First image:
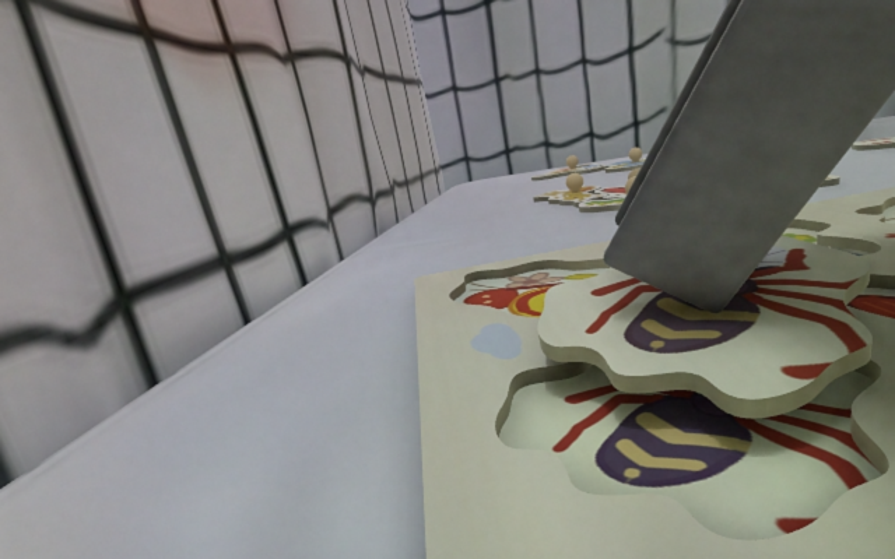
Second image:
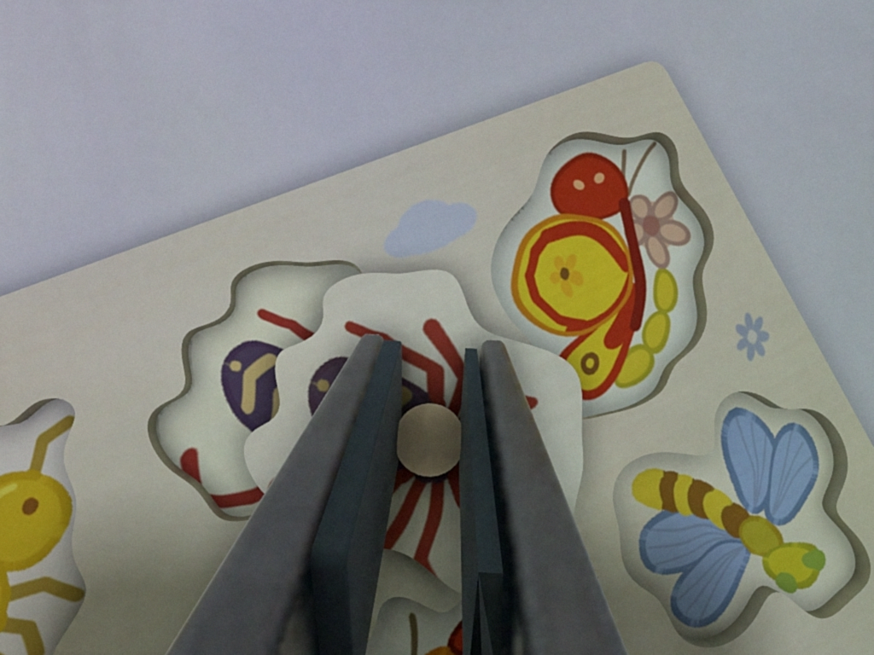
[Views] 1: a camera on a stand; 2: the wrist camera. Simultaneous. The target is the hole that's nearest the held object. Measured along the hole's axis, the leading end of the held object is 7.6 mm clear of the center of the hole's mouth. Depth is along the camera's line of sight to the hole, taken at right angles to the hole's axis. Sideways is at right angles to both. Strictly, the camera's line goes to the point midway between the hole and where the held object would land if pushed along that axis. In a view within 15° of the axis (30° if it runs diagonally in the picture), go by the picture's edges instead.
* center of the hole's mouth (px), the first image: [684, 391]
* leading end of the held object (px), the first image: [702, 309]
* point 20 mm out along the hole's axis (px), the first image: [678, 281]
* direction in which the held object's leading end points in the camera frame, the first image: [0.21, 0.90, 0.38]
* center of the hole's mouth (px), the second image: [321, 404]
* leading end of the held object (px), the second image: [417, 428]
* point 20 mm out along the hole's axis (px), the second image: [306, 408]
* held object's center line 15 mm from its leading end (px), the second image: [413, 436]
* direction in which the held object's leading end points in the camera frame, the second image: [0.00, 0.14, 0.99]
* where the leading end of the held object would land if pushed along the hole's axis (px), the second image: [414, 425]
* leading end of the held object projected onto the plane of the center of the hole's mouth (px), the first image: [704, 343]
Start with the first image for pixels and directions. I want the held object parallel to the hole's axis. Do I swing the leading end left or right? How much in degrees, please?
0°
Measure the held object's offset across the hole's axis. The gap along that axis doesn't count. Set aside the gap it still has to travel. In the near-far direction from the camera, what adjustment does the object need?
Move it nearer the camera.
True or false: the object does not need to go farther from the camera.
True
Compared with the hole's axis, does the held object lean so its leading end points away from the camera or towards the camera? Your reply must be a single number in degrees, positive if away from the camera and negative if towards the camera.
8
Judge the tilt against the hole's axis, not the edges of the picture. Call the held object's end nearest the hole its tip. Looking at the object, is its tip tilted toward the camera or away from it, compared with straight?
away
